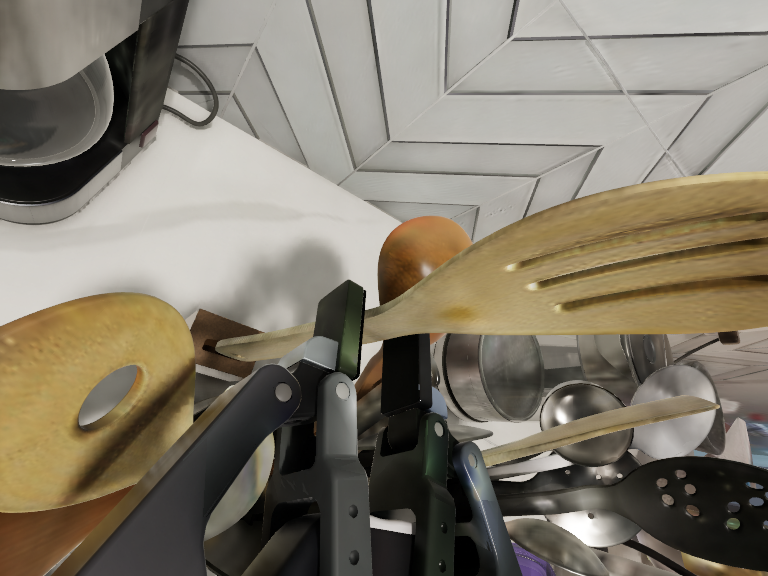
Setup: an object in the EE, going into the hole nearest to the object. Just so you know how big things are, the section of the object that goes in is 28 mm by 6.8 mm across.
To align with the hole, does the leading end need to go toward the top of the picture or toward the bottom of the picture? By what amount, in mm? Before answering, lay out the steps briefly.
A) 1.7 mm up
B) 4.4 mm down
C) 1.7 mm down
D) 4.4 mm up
Leading end at [228, 352], hole at [224, 349]
Gap along the axis ≈ 21.4 mm
Pushed straight in, it lands at [220, 354]
Its miss has a component of 5.6 px toward the bottom of the picture
Scale that way ≈ 1.28 px/mm
Offset = 5.6 / 1.28 = 4.4 mm
Final answer: D

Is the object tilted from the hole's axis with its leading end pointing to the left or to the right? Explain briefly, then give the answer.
Leading end at [228, 352]
50 mm back along its center line: [255, 346]
If it were straight, that would be at [250, 345]
The difference has a component of 5.0 px to the right
At about 1.56 px/mm, that's 5.0 / 1.56 = 3.2 mm
Its rear end leans asin(3.2 / 50) = 4° that way, so its leading end points to the left
Final answer: left
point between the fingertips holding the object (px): [376, 313]
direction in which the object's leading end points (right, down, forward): [-0.66, 0.20, 0.73]
